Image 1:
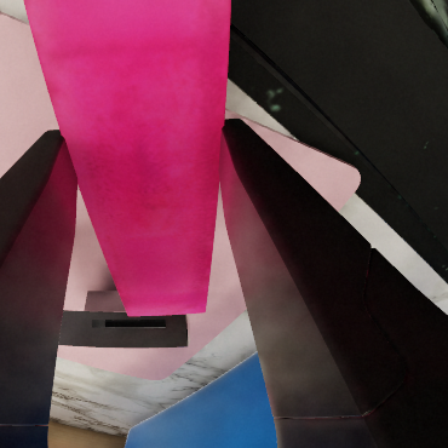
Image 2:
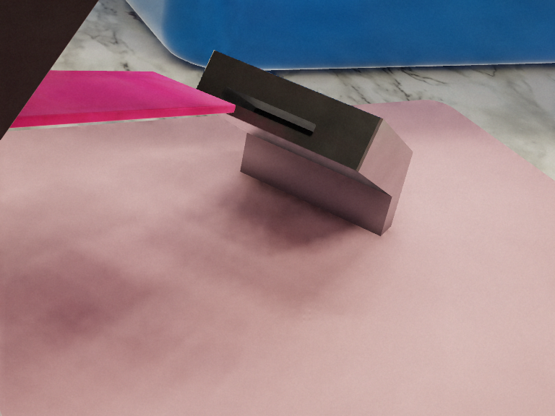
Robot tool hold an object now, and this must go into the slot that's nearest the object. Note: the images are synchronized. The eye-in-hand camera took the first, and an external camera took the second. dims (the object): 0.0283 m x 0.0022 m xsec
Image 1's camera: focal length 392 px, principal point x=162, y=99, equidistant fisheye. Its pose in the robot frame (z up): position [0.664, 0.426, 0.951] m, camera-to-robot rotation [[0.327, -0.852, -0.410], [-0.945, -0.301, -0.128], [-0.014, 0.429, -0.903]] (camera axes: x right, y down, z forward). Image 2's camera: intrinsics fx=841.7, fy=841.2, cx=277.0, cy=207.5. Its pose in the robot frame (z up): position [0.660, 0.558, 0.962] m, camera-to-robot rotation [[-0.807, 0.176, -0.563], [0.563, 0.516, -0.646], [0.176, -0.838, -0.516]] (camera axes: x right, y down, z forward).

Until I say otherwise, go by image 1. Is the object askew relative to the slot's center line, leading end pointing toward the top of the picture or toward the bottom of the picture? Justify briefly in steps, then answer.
Leading end at x=166, y=313
50 mm back along its center line: x=157, y=251
If it were straight, that would be at x=151, y=310
The difference has a component of 59.6 px toward the top of the picture
At about 3.85 px/mm, that's 59.6 / 3.85 = 15.5 mm
Its back end leans asin(15.5 / 50) = 18° that way, so its leading end points toward the bottom of the picture
So: Down
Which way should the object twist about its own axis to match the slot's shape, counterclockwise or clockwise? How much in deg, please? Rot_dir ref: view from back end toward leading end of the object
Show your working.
Across its leading end, its midline runs from x=128, y=314 to x=204, y=310
Matched to the slot, that would run from x=128, y=313 to x=204, y=311
So it's rolled about 1° counterclockwise
So: 1° clockwise
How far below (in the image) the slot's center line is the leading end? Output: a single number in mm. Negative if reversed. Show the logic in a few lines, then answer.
Leading end at x=166, y=313, slot at x=128, y=324
Gap along the axis ≈ 12.5 mm
Pushed straight in, it lands at x=169, y=313
Its miss has a component of 11.3 px toward the top of the picture
Scale that way ≈ 2.41 px/mm
Offset = 11.3 / 2.41 = 4.7 mm
So: -4.7
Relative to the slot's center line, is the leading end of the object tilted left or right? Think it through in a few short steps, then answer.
Leading end at x=166, y=313
50 mm back along its center line: x=157, y=251
If it were straight, that would be at x=151, y=310
The difference has a component of 5.4 px right
At about 3.99 px/mm, that's 5.4 / 3.99 = 1.4 mm
Its back end leans asin(1.4 / 50) = 2° that way, so its leading end points left
So: Left
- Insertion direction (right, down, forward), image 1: [0.09, 0.53, 0.85]
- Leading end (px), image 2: x=193, y=91
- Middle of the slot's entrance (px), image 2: x=267, y=110
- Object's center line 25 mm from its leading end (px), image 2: x=134, y=92
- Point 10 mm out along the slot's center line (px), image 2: x=254, y=101
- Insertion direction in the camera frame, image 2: [0.33, 0.14, 0.93]
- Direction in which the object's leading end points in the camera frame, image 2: [0.47, -0.13, 0.87]
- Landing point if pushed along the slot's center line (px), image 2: x=212, y=103
